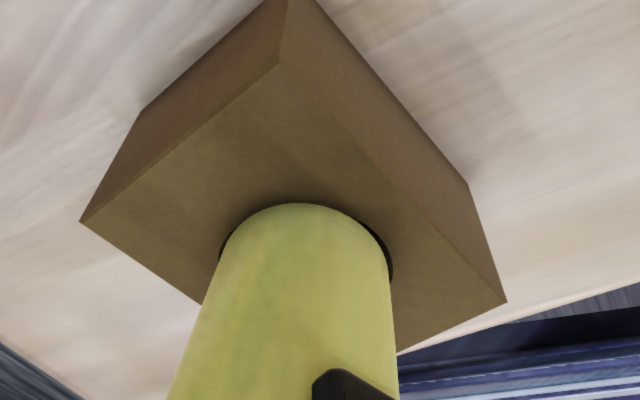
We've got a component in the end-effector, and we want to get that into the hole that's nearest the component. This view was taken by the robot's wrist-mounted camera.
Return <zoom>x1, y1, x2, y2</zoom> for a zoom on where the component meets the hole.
<zoom>130, 50, 480, 400</zoom>
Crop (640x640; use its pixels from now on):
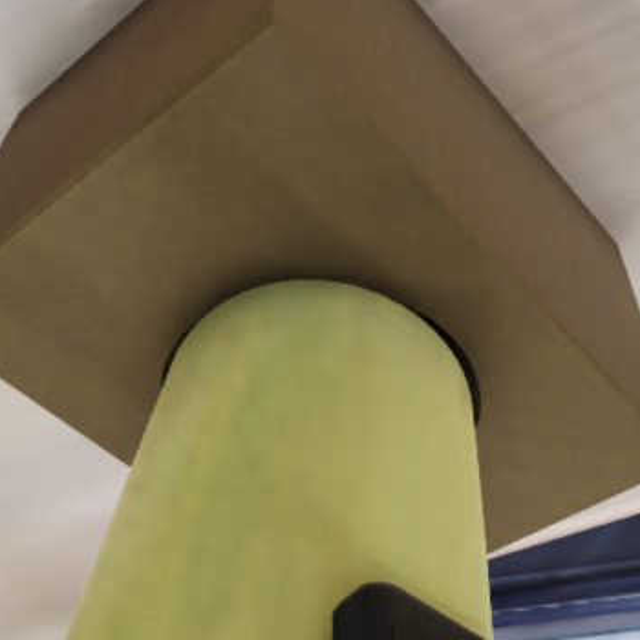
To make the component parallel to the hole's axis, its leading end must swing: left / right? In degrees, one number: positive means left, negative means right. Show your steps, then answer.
Leading end at [319, 411]
30 mm back along its center line: [298, 594]
If it were straight, that would be at [308, 628]
The difference has a component of 12.1 px left
At about 10.01 px/mm, that's 12.1 / 10.01 = 1.2 mm
Its rear end leans asin(1.2 / 30) = 2° that way, so its leading end points right
So: 2
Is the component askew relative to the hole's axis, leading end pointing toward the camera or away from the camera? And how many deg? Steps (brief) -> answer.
Leading end at [319, 411]
30 mm back along its center line: [298, 594]
If it were straight, that would be at [308, 628]
The difference has a component of 29.1 px toward the camera
At about 5.67 px/mm, that's 29.1 / 5.67 = 5.1 mm
Its rear end leans asin(5.1 / 30) = 10° that way, so its leading end points away from the camera
So: away, 10°
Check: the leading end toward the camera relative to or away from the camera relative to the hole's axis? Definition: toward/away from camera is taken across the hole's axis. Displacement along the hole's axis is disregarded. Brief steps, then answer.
Leading end at [319, 411], hole at [321, 406]
Gap along the axis ≈ 4.3 mm
Pushed straight in, it lands at [321, 387]
Its miss has a component of 19.6 px toward the camera
Scale that way ≈ 5.41 px/mm
Offset = 19.6 / 5.41 = 3.6 mm
So: toward
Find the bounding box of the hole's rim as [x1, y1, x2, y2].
[160, 283, 480, 506]
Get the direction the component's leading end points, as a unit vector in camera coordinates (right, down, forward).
[0.05, -0.48, 0.88]
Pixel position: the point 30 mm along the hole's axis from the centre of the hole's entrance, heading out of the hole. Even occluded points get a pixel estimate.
[311, 611]
